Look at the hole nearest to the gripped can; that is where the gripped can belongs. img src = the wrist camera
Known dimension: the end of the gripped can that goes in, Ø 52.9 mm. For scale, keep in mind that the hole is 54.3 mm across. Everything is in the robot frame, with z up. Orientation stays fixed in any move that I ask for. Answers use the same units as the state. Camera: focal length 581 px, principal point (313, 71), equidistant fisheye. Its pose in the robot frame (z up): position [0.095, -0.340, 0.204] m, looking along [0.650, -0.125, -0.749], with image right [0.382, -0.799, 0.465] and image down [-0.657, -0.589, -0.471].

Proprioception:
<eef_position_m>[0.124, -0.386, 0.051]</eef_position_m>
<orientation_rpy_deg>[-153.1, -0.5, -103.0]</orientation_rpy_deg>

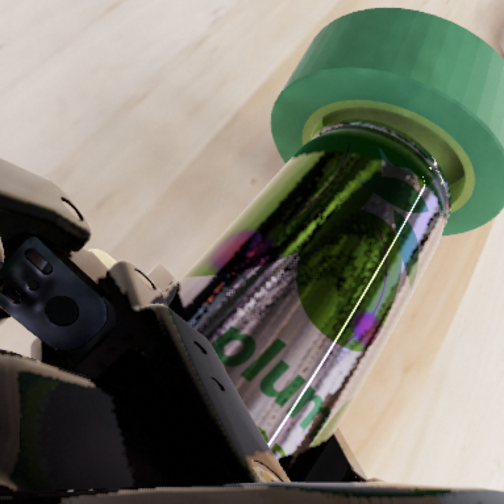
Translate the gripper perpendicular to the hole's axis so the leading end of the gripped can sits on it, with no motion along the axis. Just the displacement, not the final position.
[0.000, 0.000, 0.000]
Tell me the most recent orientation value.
[-153.1, -0.5, -103.0]
